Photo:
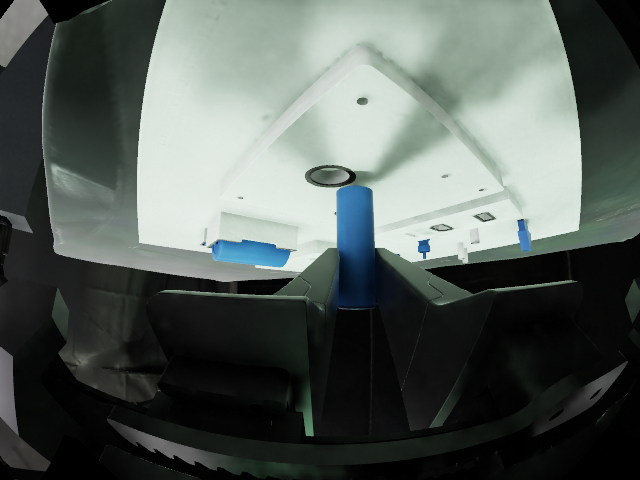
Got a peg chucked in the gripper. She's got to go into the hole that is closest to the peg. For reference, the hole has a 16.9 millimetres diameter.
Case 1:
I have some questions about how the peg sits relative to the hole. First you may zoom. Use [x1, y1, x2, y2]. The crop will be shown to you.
[240, 160, 470, 390]
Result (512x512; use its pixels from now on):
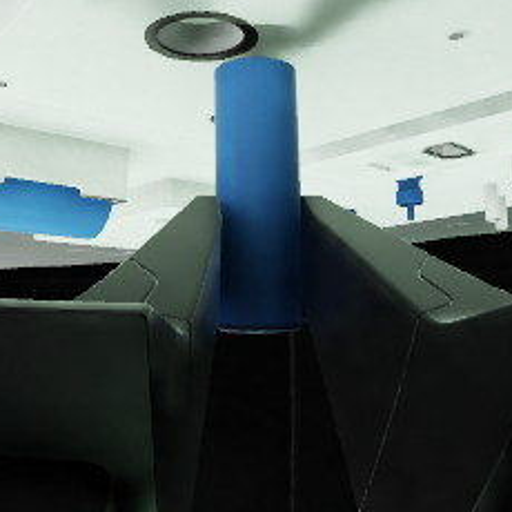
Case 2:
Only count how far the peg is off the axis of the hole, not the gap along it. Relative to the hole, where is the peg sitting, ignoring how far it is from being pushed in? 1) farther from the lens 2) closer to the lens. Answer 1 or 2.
1
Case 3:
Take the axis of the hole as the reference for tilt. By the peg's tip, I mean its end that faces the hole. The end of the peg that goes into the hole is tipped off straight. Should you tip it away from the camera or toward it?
away
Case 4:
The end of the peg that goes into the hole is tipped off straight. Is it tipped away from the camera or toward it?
toward
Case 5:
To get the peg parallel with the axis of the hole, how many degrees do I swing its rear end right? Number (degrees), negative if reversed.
0.3
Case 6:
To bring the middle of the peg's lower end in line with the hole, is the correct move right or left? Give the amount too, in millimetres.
Left, 10.5 mm
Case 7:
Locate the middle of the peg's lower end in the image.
(254, 69)
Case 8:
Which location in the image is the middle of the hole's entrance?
(200, 38)
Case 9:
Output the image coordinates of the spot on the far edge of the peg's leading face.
(253, 82)
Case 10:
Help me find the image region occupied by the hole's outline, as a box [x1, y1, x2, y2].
[156, 18, 243, 56]
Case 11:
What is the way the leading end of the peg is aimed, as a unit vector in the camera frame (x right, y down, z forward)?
[0.00, -0.99, 0.15]
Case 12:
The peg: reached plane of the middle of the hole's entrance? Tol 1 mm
No
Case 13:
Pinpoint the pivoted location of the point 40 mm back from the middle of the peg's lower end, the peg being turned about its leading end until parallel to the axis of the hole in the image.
(260, 278)
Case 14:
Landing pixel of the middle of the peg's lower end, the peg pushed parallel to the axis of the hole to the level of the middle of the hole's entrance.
(253, 41)
